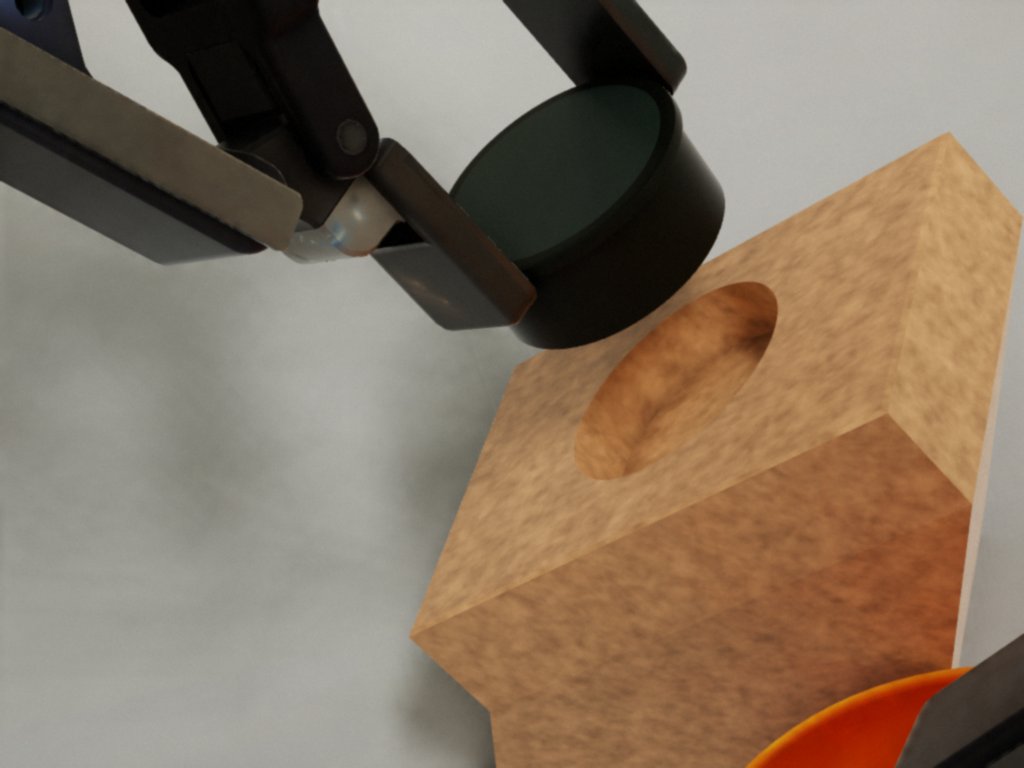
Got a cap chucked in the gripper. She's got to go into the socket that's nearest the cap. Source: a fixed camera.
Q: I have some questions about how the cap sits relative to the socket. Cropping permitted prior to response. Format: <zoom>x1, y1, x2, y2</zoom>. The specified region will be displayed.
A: <zoom>400, 10, 950, 560</zoom>
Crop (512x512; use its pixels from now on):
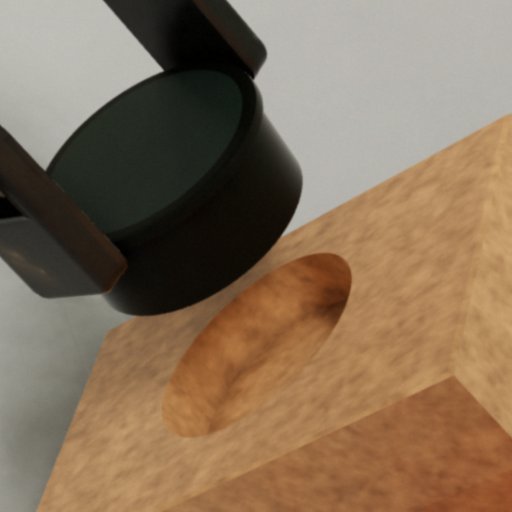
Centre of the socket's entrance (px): (254, 343)
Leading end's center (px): (198, 227)
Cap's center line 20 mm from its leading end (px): (141, 151)
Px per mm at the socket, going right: 5.5
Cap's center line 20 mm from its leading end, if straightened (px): (126, 152)
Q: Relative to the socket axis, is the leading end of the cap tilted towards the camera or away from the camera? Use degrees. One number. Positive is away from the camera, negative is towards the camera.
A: 11
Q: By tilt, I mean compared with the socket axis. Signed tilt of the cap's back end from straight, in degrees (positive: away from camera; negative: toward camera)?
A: -11°
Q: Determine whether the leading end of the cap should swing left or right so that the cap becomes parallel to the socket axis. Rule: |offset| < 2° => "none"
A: Right
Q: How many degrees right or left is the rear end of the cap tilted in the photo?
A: 6° right.
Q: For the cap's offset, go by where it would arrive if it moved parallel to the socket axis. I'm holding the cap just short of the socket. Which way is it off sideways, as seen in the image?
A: Right.
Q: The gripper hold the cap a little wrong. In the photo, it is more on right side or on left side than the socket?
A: Right side
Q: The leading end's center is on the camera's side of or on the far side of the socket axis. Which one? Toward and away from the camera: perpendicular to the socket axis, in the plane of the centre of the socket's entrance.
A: Far side
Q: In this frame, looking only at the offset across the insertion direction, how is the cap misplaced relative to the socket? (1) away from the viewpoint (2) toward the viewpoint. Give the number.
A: 1
